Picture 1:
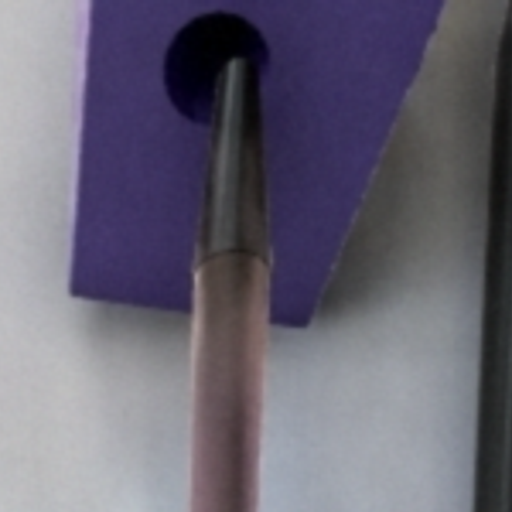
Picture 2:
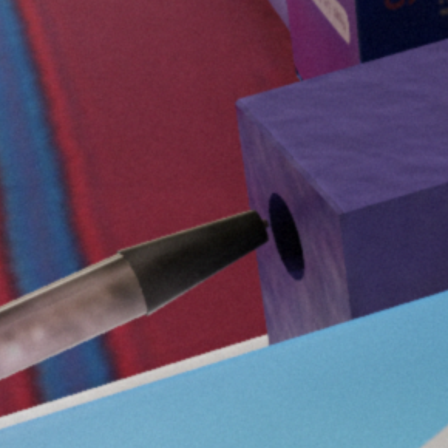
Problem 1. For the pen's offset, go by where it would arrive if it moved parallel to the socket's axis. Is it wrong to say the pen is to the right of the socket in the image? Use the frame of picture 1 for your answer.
No
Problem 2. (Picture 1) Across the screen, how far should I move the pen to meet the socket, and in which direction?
2.2 mm to the left
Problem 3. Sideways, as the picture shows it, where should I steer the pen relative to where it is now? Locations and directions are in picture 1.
Further left
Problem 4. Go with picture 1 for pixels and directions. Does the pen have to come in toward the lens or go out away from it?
out
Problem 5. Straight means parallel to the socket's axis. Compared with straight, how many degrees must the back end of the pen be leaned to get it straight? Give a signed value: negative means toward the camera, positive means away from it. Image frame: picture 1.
-8°
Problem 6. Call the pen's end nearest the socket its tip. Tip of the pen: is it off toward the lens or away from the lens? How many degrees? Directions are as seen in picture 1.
Toward the lens, 8°
